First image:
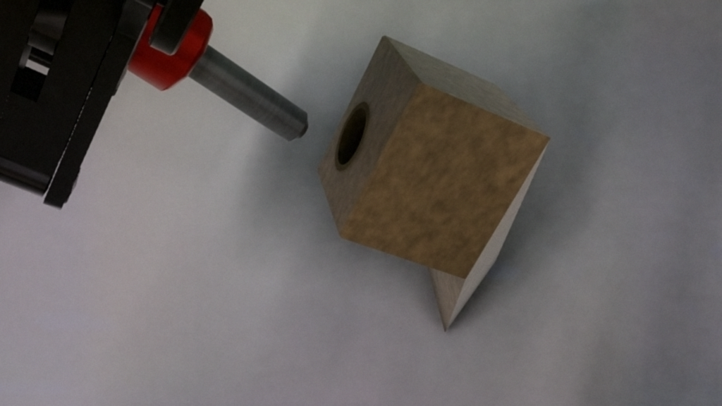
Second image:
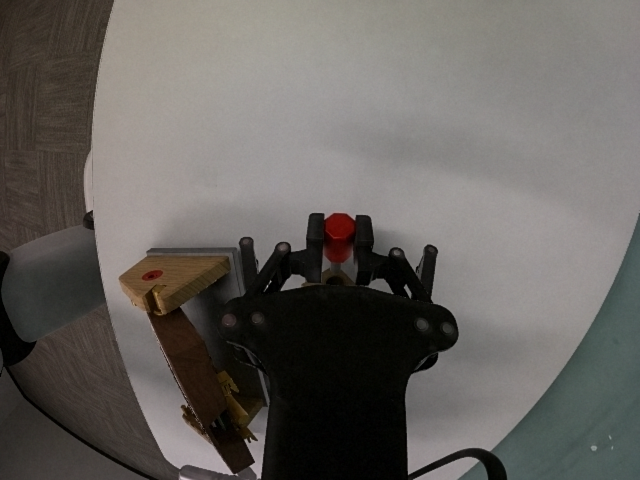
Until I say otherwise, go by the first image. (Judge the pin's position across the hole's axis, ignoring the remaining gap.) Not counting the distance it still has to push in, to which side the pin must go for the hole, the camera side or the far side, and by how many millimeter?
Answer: To the camera side, 4.1 mm.

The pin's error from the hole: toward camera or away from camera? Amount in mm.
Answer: Away from camera, 4.1 mm.

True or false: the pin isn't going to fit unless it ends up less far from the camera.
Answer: True

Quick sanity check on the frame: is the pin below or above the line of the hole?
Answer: Below

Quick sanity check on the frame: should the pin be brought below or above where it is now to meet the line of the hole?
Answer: Above

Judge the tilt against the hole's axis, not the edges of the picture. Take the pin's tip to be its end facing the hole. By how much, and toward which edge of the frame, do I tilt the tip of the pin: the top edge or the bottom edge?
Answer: 12° toward the top edge

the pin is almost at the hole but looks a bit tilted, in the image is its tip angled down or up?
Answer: its tip is angled down.

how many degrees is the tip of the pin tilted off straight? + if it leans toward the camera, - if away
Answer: -10°

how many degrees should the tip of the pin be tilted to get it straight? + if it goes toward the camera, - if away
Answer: +10°

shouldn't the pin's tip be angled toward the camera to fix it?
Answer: yes
